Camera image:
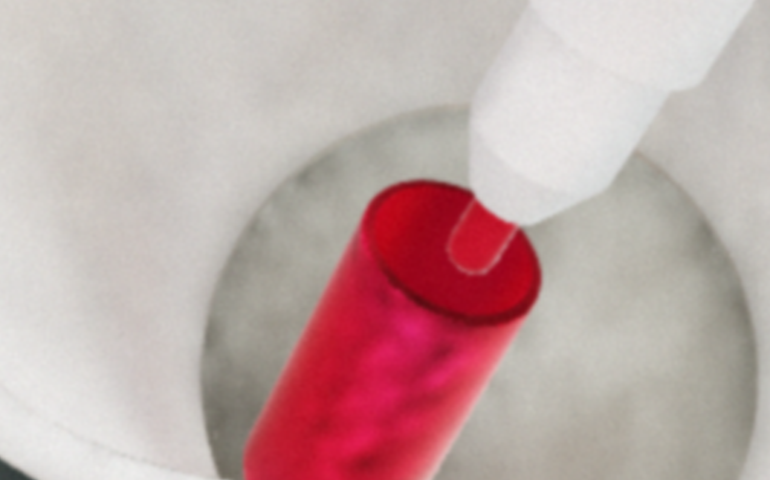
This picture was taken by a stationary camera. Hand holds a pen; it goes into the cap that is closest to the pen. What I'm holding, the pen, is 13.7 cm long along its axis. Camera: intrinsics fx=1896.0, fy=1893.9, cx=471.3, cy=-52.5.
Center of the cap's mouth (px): (454, 248)
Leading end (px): (464, 263)
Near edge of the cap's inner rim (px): (425, 299)
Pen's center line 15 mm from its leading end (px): (555, 118)
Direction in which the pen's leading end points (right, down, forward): [-0.45, 0.78, 0.44]
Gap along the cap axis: 4.3 mm
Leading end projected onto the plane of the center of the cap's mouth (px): (443, 300)
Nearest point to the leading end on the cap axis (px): (474, 212)
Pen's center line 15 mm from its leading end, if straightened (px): (541, 125)
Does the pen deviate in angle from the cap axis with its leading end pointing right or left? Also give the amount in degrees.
3 deg left
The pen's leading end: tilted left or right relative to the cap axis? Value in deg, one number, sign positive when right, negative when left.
-3
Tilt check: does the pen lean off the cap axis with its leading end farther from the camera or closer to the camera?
Closer
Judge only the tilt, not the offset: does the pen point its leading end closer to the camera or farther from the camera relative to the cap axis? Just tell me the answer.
Closer
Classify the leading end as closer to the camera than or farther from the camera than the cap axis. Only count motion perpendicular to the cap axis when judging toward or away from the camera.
Closer
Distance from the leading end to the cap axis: 6.1 mm
